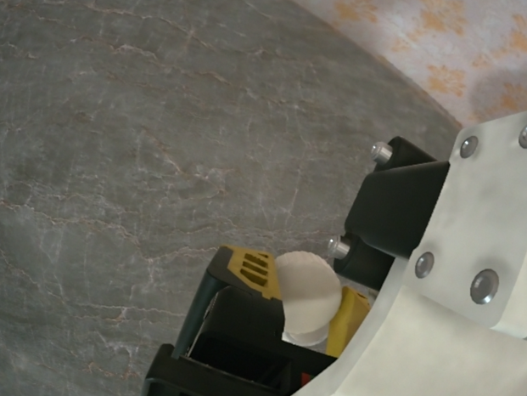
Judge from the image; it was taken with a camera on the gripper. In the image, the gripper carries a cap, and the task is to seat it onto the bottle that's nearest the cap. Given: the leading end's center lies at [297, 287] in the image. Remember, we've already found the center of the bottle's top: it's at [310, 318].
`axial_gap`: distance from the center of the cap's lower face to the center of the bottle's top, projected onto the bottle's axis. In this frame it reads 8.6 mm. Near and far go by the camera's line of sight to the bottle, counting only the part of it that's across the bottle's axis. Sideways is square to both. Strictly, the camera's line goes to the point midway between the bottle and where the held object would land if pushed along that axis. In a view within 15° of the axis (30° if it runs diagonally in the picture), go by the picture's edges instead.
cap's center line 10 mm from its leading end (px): [300, 295]
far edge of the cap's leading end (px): [329, 303]
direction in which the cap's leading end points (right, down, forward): [-0.21, -0.12, 0.97]
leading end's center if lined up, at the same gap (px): [317, 321]
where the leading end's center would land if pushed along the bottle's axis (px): [291, 285]

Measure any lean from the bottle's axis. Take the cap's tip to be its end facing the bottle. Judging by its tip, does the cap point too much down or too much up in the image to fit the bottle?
up

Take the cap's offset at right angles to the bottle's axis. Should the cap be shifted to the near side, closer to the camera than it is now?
No

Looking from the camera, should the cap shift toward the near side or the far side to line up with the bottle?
Far side

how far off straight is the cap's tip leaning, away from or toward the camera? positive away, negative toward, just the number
+5.5°
